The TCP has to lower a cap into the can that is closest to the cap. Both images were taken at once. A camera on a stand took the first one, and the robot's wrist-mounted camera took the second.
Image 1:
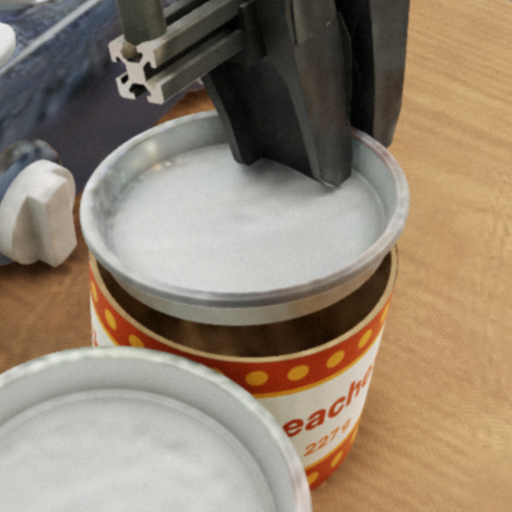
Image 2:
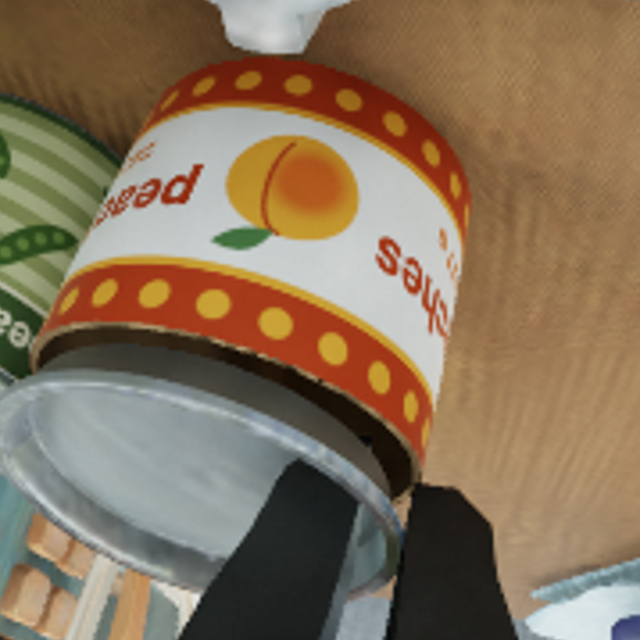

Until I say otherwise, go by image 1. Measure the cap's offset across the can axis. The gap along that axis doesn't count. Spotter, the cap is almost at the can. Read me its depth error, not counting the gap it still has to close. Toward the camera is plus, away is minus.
+1.1 mm
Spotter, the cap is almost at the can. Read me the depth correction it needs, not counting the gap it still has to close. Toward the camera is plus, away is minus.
-1.1 mm
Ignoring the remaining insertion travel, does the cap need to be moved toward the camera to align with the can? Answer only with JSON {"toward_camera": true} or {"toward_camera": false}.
{"toward_camera": false}
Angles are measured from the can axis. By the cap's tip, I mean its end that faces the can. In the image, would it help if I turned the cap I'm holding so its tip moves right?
No
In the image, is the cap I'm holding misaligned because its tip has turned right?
Yes
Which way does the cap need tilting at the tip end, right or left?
Left
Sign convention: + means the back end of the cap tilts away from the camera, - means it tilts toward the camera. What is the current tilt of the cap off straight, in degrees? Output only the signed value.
+6.0
